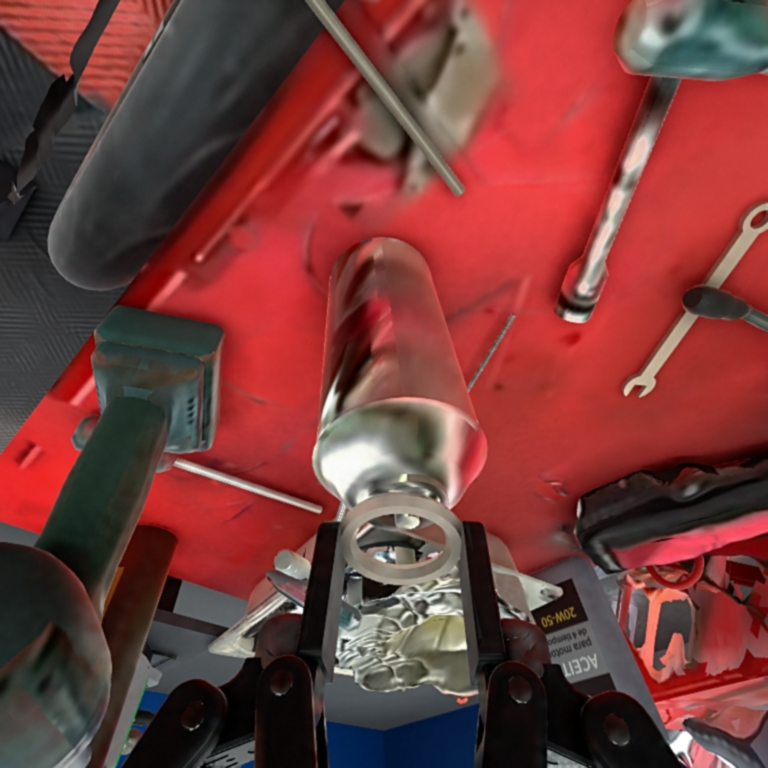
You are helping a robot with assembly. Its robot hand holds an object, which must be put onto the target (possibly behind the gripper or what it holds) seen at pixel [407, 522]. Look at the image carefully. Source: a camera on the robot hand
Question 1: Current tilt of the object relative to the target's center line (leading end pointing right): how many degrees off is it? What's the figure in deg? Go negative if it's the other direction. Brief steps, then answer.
Leading end at (401, 533)
10 mm back along its center line: (400, 560)
If it were straight, that would be at (403, 563)
The difference has a component of 3.0 px left
At about 3.26 px/mm, that's 3.0 / 3.26 = 0.9 mm
Its tail end leans asin(0.9 / 10) = 5° that way, so its leading end points right
Answer: 5
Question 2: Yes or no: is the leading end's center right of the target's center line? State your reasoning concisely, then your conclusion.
Leading end at (401, 533), target at (407, 522)
Gap along the axis ≈ 3.6 mm
Pushed straight on, it lands at (400, 524)
Its miss has a component of 7.4 px left
Scale that way ≈ 3.01 px/mm
Offset = 7.4 / 3.01 = 2.5 mm
Answer: No
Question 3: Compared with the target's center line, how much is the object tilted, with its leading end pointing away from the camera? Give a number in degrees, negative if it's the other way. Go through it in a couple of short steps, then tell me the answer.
If it were straight, the object would be seen about 60° from end-on
It's seen about 51° from end-on
Its tail end leans 60 - 51 = 9° towards the camera, so its leading end points away from the camera
Answer: 9
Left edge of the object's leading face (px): (340, 535)
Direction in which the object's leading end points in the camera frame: [0.05, -0.52, 0.85]
